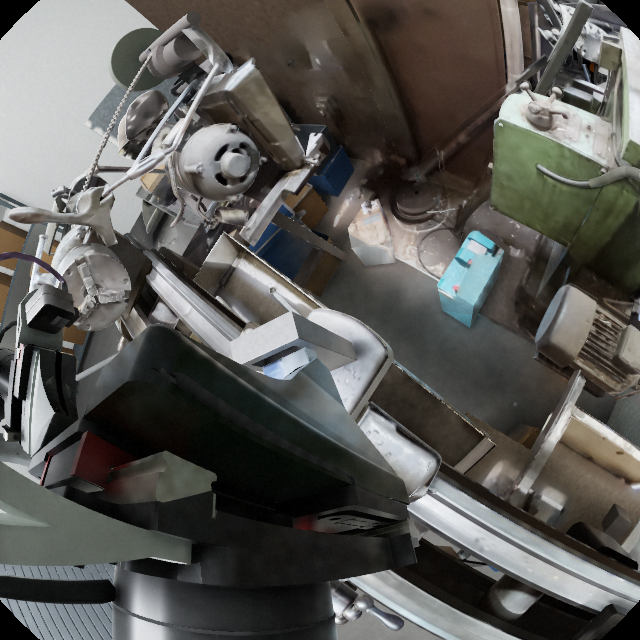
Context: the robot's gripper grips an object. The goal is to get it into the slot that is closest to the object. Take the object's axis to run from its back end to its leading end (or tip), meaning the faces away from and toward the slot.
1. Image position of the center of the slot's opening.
(278, 357)
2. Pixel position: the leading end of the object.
(288, 359)
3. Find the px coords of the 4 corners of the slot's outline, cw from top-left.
(250, 365), (294, 345), (307, 349), (265, 367)
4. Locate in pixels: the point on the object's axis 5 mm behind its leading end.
(291, 367)
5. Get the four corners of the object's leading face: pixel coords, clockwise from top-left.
(261, 366), (304, 346), (316, 351), (275, 370)
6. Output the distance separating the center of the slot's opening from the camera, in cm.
16.6 cm
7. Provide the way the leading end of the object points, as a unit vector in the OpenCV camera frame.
[-0.28, -0.86, 0.41]
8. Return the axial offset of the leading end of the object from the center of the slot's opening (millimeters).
3 mm
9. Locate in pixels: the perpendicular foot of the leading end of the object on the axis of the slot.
(280, 362)
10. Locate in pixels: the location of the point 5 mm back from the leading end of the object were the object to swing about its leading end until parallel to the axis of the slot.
(290, 367)
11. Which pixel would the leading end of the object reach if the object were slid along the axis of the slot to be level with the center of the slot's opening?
(287, 354)
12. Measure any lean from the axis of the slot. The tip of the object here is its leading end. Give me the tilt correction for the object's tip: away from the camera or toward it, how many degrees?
Toward the camera, 2°
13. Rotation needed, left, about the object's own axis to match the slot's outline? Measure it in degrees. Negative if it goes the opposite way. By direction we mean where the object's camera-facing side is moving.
2
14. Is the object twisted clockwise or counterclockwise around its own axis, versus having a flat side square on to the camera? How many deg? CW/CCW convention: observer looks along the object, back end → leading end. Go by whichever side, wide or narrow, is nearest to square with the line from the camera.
Counterclockwise, 27 deg
